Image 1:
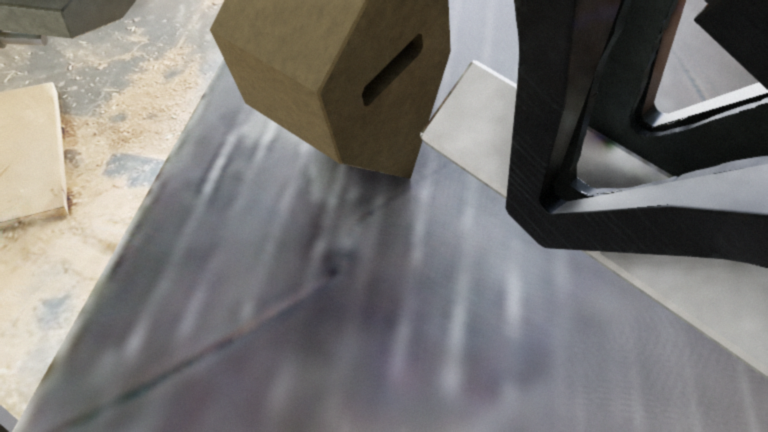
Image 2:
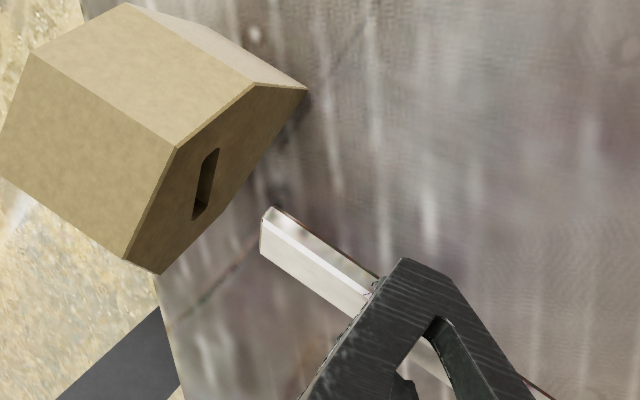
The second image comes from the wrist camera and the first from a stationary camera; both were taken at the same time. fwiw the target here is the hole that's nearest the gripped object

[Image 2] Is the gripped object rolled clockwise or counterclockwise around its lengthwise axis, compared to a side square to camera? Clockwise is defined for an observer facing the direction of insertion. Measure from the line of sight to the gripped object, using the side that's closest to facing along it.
Clockwise
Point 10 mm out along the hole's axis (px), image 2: (242, 211)
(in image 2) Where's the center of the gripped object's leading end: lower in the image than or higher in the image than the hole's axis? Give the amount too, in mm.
Lower, 0.5 mm
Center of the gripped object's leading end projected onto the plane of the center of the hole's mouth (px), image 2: (203, 188)
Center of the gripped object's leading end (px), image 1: (445, 98)
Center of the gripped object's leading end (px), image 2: (261, 226)
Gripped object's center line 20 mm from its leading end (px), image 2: (341, 279)
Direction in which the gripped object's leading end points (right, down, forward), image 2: [-0.83, -0.55, 0.06]
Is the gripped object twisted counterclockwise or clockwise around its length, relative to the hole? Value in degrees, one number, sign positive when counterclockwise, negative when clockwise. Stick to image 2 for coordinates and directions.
19
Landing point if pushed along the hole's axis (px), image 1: (392, 69)
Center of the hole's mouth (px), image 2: (204, 186)
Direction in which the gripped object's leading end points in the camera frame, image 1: [-0.72, -0.58, 0.38]
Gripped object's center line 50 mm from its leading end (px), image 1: (648, 233)
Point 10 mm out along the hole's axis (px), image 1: (428, 88)
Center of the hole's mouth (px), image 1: (393, 69)
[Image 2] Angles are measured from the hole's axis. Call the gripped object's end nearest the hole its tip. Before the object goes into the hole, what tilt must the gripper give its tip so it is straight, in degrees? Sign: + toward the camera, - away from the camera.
-5°
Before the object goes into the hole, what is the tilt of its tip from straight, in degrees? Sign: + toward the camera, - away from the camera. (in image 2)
+5°
